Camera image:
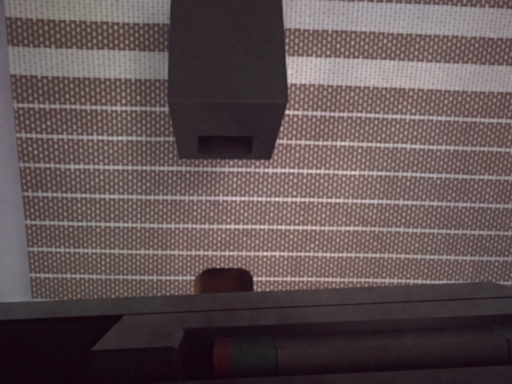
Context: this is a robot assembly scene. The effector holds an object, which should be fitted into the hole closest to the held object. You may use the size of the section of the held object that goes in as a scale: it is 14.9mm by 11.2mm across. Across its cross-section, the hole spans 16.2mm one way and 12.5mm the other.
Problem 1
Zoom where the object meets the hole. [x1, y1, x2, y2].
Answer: [110, 100, 340, 330]
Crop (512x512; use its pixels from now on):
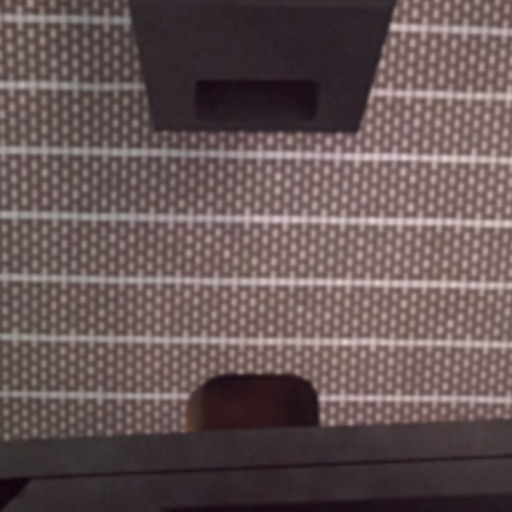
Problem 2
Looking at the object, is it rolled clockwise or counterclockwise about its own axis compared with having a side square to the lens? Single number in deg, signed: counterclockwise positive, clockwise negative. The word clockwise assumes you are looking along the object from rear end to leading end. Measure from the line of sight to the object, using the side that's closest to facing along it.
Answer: -17
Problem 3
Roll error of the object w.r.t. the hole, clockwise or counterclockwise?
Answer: clockwise
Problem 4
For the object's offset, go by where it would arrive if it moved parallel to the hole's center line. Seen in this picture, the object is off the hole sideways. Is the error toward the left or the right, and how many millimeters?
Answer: Toward the left, 1.0 mm
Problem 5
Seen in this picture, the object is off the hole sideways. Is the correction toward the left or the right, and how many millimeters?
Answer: Toward the right, 1.0 mm
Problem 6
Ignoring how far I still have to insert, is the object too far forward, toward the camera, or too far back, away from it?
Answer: It's too far back.
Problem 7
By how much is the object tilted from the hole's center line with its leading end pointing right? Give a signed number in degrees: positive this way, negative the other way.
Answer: -1
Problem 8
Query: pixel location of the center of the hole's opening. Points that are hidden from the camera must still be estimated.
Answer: (256, 101)
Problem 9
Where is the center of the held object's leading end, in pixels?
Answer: (250, 378)
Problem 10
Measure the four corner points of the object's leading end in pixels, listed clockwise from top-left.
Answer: (186, 385), (207, 369), (317, 371), (289, 386)
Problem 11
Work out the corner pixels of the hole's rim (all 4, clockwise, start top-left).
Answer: (190, 79), (322, 80), (315, 121), (194, 120)
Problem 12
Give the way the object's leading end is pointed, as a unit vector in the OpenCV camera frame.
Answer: [-0.05, -0.94, 0.34]
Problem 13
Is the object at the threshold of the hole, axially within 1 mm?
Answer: no
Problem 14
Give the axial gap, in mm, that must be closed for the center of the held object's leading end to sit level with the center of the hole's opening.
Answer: 34.2 mm
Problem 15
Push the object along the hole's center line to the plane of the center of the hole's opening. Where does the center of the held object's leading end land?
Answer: (248, 127)
